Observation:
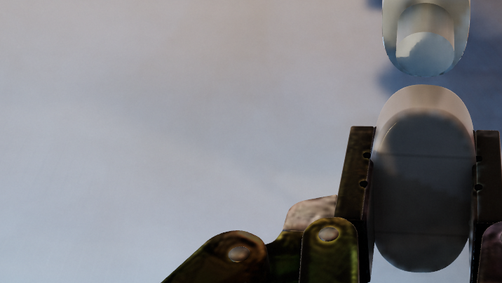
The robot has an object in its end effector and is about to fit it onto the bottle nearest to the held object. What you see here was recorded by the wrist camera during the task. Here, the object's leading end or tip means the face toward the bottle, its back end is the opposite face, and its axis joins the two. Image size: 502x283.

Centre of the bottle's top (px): [425, 54]
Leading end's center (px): [423, 164]
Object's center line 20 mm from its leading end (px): [421, 194]
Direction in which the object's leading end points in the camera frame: [0.02, -0.38, 0.93]
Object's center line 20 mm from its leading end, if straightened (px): [421, 223]
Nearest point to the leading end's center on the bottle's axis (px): [421, 155]
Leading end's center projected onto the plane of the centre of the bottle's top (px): [426, 63]

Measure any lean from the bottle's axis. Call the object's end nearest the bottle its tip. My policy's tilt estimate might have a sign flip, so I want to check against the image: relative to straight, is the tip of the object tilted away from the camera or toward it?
The tip is tilted away from the camera.

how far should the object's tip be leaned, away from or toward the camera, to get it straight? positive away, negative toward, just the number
-27°

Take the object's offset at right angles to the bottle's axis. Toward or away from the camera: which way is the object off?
Away from the camera

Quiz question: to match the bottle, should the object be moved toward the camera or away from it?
Toward it
